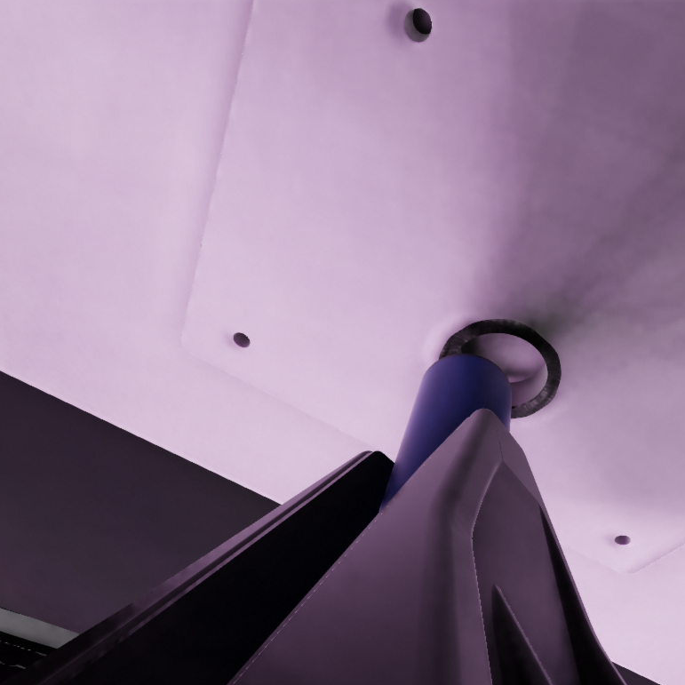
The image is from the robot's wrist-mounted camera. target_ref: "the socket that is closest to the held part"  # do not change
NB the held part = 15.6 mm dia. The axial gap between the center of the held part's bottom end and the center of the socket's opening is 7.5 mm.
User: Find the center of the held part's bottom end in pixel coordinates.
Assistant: (465, 393)

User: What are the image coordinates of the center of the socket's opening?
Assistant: (499, 373)

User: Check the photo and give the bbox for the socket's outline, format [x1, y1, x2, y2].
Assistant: [452, 333, 547, 409]

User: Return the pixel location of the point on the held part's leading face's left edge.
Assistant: (420, 384)

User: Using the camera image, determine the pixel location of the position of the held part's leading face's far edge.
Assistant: (457, 431)

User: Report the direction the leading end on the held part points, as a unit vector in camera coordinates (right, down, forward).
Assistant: [0.16, -0.58, 0.80]

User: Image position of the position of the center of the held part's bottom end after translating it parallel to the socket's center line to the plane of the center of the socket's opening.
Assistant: (472, 367)

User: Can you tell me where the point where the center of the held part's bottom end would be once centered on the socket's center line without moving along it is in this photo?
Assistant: (493, 400)

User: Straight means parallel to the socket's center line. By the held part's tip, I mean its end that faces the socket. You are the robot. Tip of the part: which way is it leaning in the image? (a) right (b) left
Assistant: b

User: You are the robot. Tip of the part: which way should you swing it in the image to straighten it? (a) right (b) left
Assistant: a

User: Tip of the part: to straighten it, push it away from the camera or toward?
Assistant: Toward

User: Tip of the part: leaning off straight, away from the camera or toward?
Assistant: Away
